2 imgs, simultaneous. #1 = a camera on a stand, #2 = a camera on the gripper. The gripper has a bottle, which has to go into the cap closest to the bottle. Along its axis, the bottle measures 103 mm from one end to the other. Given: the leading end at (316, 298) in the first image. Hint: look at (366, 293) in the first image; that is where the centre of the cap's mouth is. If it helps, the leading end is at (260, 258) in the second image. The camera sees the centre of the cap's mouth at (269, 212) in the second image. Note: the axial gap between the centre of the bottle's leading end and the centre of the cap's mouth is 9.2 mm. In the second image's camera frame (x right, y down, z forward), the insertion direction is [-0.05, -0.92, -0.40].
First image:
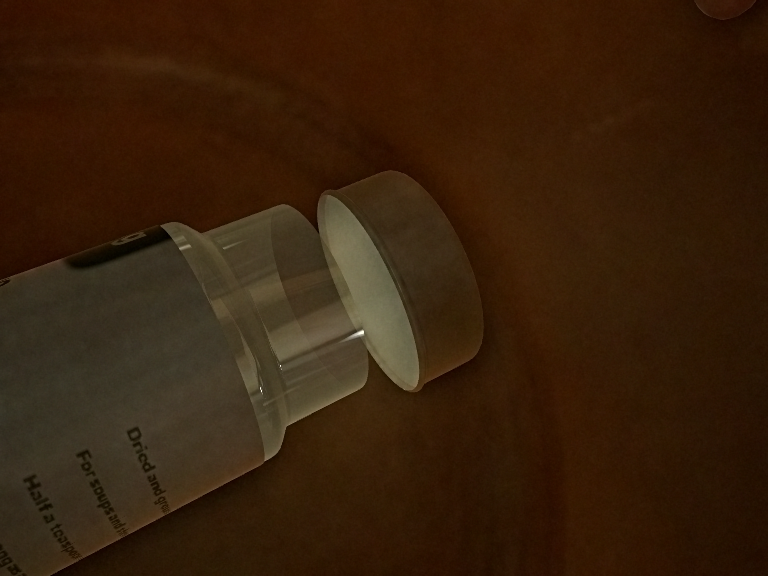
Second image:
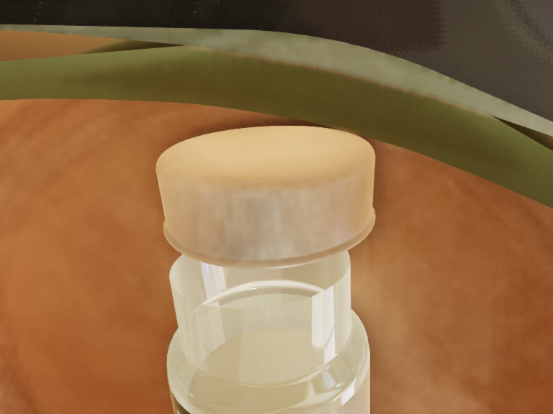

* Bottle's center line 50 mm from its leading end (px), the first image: (26, 425)
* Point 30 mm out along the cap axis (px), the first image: (213, 363)
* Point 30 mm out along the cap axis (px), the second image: (276, 330)
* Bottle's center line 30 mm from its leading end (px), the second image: (271, 378)
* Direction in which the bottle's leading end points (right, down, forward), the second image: [-0.07, -0.95, -0.30]
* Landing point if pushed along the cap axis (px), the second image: (257, 218)
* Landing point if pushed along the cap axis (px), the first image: (361, 278)
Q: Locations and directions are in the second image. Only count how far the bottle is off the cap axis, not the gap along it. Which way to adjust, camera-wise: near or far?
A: Far.
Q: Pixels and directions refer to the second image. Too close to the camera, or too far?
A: Too close.
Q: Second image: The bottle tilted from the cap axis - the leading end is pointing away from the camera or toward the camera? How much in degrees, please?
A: Away, 6 degrees
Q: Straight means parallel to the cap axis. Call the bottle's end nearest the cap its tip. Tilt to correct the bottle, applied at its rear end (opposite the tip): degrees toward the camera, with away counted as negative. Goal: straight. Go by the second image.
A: -6°
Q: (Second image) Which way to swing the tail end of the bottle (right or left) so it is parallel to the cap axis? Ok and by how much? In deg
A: Left, 1 degree
